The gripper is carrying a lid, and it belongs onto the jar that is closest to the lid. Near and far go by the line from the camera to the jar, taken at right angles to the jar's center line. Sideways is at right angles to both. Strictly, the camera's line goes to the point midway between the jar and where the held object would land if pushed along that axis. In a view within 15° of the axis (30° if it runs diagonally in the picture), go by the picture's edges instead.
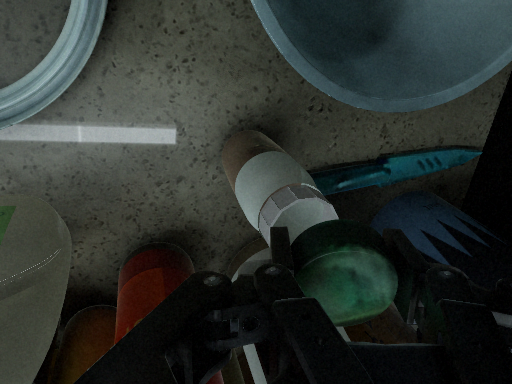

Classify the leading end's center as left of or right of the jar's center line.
Right
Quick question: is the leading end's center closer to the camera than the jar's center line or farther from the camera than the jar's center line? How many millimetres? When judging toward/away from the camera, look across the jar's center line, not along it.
Closer, 1 mm
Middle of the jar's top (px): (303, 231)
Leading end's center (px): (336, 260)
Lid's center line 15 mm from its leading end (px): (342, 286)
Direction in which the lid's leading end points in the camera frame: [0.02, -0.52, 0.85]
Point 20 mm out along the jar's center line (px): (321, 255)
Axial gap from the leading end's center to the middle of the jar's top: 28 mm
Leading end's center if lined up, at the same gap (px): (329, 266)
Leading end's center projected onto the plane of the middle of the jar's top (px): (309, 226)
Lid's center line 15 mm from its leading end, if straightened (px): (354, 282)
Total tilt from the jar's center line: 18 degrees
